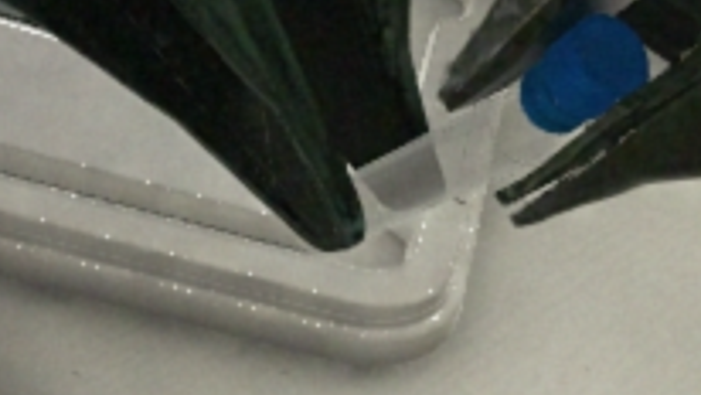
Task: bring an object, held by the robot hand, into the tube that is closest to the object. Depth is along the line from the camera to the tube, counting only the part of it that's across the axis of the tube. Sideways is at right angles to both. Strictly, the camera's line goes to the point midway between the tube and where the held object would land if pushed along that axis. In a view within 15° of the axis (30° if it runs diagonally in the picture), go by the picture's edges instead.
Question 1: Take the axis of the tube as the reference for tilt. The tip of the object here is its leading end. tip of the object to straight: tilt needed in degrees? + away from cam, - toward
+6°
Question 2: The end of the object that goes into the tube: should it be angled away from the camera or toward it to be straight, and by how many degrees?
Away from the camera, 6°
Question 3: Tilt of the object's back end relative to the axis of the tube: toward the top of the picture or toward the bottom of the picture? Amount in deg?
7° up
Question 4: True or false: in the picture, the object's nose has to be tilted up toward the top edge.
True
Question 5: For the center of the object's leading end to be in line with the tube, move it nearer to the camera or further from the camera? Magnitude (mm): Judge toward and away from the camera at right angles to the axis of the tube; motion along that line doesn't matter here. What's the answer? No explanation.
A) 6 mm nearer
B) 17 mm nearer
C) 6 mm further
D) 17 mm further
C
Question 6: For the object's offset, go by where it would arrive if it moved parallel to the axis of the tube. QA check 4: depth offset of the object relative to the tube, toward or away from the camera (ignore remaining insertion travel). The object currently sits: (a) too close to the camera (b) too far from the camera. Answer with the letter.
a
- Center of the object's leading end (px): (546, 103)
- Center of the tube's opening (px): (523, 126)
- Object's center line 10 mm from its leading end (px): (585, 75)
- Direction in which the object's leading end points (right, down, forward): [-0.59, 0.35, 0.73]
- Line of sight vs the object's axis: 43°
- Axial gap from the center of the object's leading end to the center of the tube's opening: 15 mm
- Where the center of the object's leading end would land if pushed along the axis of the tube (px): (491, 130)
